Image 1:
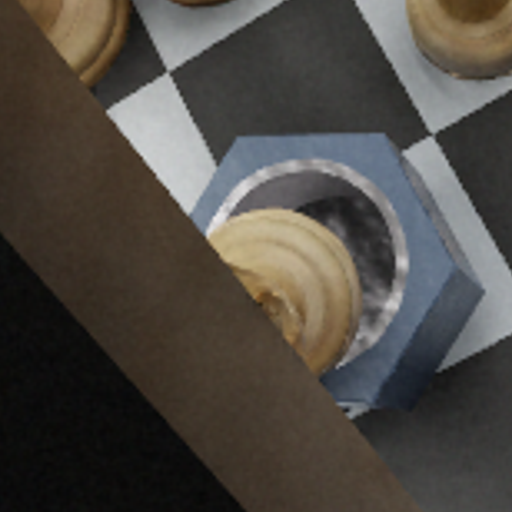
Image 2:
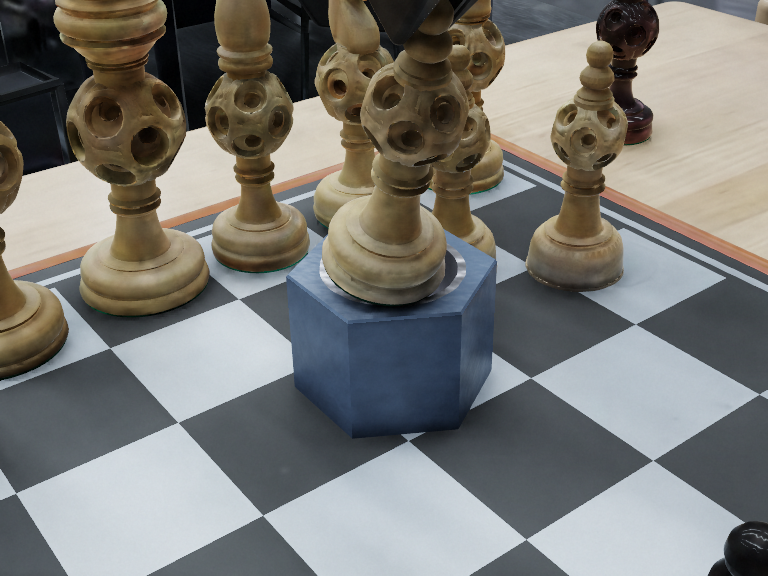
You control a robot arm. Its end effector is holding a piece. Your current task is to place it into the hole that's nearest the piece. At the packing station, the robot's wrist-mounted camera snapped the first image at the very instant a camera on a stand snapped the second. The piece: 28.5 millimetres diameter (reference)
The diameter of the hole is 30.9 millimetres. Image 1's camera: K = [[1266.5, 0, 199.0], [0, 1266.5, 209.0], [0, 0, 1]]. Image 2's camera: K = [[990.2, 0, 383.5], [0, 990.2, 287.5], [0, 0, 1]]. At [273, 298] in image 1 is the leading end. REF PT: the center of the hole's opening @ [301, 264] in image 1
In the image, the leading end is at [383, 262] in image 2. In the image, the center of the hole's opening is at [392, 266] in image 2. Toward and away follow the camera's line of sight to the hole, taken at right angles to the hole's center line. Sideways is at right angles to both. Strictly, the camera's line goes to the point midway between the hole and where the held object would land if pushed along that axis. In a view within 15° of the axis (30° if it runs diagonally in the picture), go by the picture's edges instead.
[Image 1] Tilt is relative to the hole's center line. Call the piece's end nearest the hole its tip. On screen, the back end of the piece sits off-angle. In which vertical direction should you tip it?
Up

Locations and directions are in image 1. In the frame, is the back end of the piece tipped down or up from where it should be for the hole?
down

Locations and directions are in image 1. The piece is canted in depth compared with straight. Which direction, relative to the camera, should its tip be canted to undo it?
Toward the camera

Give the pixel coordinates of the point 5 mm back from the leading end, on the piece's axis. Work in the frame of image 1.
[268, 303]

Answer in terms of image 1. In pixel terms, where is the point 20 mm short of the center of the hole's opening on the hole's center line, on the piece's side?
[265, 245]

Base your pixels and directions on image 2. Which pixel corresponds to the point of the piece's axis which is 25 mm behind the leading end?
[399, 177]

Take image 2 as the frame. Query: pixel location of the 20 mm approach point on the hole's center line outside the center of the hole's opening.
[391, 190]

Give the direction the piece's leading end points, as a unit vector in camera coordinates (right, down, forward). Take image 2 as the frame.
[-0.14, 0.70, 0.70]

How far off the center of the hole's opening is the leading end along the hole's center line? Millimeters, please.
5.1 mm

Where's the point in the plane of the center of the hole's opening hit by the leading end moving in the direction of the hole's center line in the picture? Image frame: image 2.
[383, 281]

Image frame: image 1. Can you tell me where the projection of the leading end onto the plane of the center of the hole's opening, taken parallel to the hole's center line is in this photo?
[282, 302]
